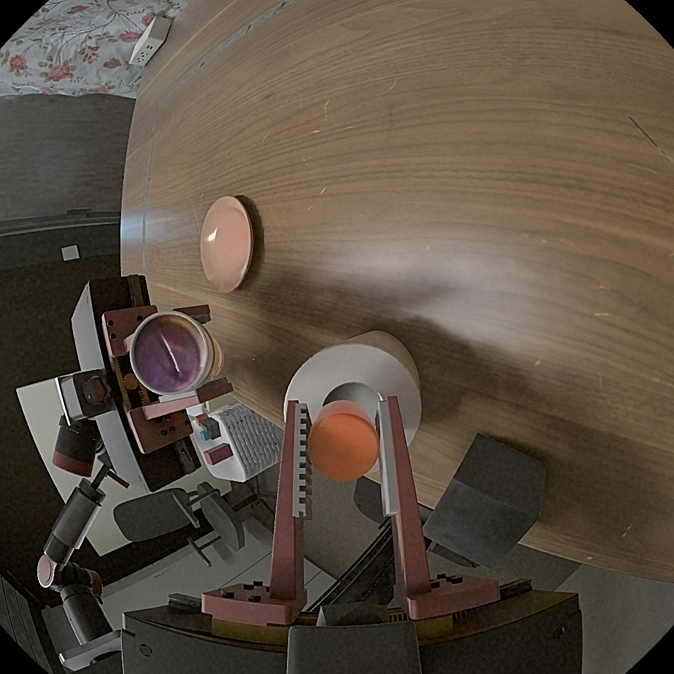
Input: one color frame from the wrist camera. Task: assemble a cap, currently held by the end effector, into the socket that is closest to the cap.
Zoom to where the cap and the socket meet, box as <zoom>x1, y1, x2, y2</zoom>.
<zoom>270, 360, 430, 520</zoom>
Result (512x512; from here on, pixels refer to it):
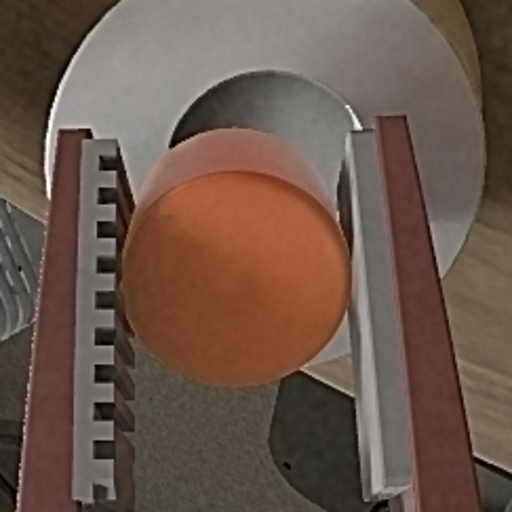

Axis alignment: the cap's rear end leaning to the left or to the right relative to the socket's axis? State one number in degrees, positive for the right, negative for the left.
0

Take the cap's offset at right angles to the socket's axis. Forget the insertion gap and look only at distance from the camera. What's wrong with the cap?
Too far from the camera.

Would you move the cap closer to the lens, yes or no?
Yes
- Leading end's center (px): x=234, y=224
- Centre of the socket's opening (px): x=268, y=171
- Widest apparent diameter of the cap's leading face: 199 px
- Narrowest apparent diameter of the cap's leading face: 187 px
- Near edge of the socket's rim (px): x=254, y=71
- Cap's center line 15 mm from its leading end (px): x=235, y=259
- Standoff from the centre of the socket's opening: 17 mm
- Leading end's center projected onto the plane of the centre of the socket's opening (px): x=231, y=190
